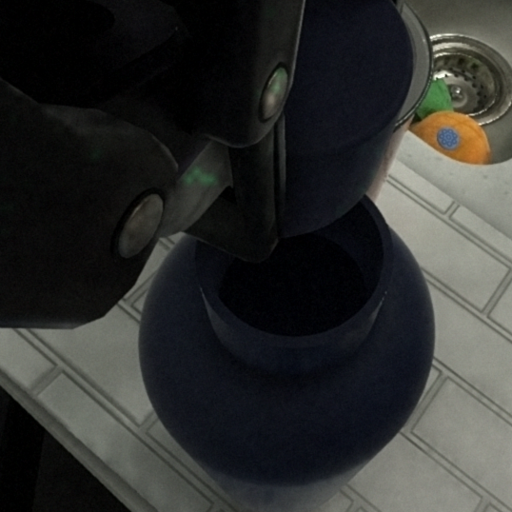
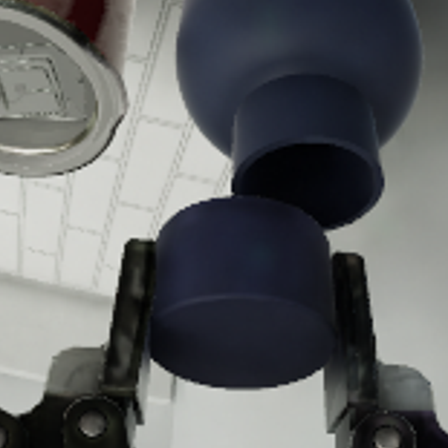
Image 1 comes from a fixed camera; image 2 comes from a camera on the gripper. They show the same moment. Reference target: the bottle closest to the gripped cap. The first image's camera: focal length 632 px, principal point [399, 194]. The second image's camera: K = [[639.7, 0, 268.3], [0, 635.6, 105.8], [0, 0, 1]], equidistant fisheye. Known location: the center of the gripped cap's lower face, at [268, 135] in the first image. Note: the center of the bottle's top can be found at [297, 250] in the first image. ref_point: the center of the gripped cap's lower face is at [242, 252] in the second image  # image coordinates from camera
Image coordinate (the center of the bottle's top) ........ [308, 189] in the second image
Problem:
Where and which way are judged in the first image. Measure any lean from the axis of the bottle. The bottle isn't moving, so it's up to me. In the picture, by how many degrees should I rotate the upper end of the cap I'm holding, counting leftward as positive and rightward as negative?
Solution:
4°
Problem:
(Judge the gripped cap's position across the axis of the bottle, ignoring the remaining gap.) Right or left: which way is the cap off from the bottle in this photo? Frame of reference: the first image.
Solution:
It's off to the left.
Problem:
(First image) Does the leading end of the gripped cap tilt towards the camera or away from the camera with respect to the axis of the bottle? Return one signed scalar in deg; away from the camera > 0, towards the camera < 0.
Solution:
1
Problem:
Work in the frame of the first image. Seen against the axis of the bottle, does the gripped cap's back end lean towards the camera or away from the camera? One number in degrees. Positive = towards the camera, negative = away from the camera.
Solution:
1
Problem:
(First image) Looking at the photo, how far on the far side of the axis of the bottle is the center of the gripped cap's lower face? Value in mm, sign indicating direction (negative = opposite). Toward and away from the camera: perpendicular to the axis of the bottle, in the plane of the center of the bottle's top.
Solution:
19
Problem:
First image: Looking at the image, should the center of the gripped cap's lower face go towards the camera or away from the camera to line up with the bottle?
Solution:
towards
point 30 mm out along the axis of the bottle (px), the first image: [301, 167]
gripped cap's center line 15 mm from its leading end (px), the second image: [241, 303]
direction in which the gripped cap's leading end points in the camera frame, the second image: [-0.01, -0.63, 0.78]
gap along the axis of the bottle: 10 mm
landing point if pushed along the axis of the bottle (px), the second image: [243, 220]
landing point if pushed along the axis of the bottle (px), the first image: [268, 163]
